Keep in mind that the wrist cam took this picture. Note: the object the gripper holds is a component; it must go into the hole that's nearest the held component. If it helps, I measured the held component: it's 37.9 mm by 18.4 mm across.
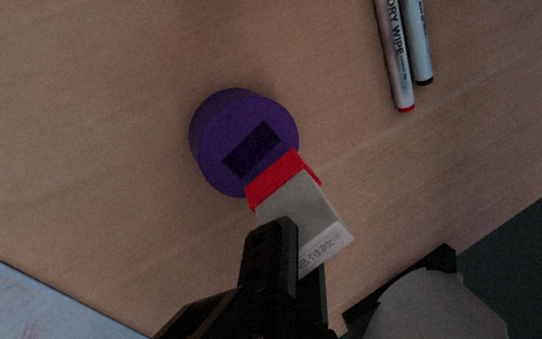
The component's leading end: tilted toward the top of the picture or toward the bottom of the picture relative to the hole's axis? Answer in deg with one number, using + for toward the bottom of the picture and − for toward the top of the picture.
-5

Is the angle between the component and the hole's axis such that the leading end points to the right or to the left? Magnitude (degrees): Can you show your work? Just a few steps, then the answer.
Leading end at (277, 177)
50 mm back along its center line: (303, 230)
If it were straight, that would be at (320, 219)
The difference has a component of 16.9 px to the left
At about 1.95 px/mm, that's 16.9 / 1.95 = 8.7 mm
Its back end leans asin(8.7 / 50) = 10° that way, so its leading end points to the right
Answer: 10° right

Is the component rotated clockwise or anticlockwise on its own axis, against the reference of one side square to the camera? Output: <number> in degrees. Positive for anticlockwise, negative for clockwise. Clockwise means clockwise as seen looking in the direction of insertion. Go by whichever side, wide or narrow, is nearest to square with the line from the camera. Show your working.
Across its leading end, its midline runs from (252, 196) to (301, 157)
Square to the camera, that would run from (248, 191) to (305, 163)
So it's rolled about 16° anticlockwise
Answer: 16

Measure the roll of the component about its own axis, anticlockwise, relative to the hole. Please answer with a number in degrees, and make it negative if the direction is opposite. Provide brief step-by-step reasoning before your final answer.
Across its leading end, its midline runs from (252, 196) to (301, 157)
Matched to the hole, that would run from (252, 196) to (302, 157)
So it's rolled about 1° anticlockwise
Answer: 1

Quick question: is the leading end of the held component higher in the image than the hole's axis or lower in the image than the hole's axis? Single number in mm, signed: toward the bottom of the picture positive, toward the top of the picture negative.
3.4

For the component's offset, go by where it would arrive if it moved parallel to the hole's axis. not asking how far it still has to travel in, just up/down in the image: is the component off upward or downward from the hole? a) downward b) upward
a

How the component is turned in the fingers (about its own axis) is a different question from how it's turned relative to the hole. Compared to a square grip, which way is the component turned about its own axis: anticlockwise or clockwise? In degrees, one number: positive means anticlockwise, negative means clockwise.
1

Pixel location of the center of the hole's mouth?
(252, 150)

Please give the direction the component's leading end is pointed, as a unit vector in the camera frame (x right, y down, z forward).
[-0.22, -0.47, 0.85]

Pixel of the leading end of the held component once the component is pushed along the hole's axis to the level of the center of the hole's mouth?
(253, 154)
